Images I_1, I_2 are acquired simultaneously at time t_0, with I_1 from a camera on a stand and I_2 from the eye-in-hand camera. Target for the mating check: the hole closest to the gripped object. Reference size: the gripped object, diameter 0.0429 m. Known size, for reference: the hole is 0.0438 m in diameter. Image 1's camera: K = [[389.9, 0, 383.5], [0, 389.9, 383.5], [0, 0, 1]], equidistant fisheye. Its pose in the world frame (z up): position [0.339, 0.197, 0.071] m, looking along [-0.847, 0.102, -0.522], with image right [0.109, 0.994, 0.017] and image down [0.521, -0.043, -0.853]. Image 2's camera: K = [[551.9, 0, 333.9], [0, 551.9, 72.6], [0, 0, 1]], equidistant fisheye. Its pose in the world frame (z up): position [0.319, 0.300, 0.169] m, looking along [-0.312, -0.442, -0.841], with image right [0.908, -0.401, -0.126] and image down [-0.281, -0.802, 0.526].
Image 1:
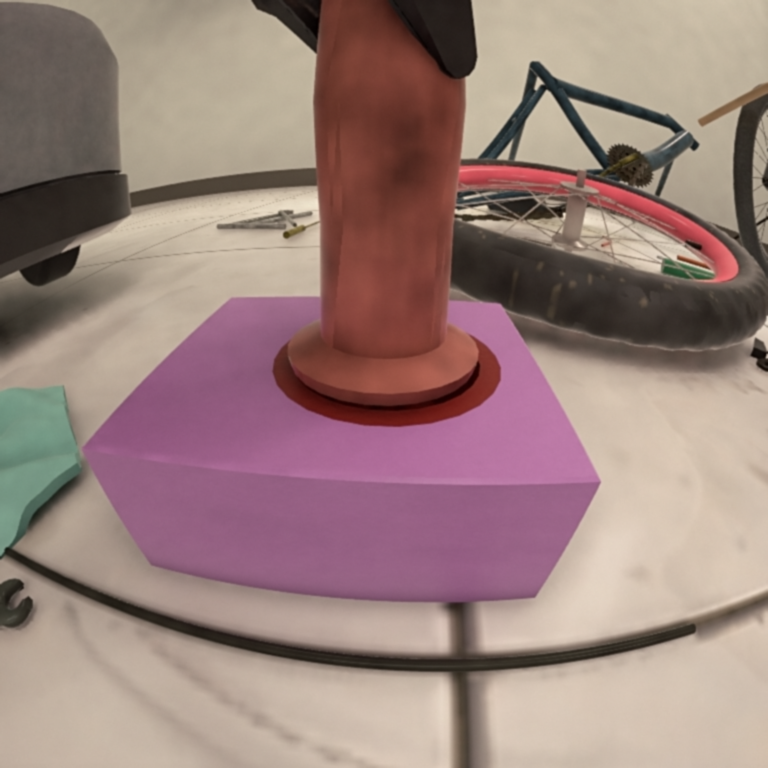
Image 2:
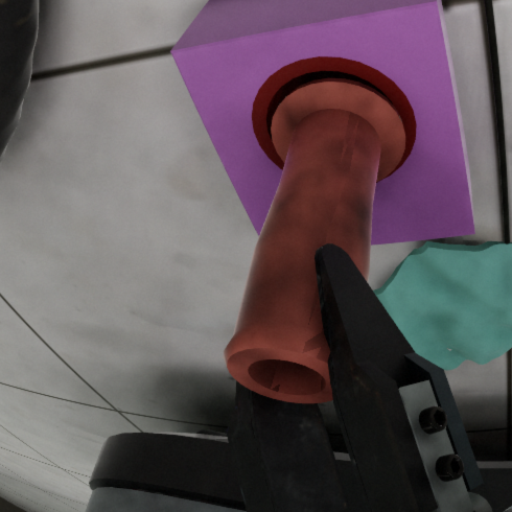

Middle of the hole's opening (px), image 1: [387, 356]
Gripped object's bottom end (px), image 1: [382, 354]
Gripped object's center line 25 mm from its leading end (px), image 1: [385, 246]
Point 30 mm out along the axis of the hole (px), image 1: [390, 229]
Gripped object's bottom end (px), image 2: [338, 133]
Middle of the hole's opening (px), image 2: [332, 128]
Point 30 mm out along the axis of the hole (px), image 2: [319, 193]
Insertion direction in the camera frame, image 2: [0.13, -0.53, 0.84]
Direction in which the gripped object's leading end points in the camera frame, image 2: [0.13, -0.52, 0.84]
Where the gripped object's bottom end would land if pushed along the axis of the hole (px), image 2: [339, 130]
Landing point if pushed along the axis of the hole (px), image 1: [382, 360]
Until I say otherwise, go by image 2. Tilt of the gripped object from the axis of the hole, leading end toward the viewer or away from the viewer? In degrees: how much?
0°
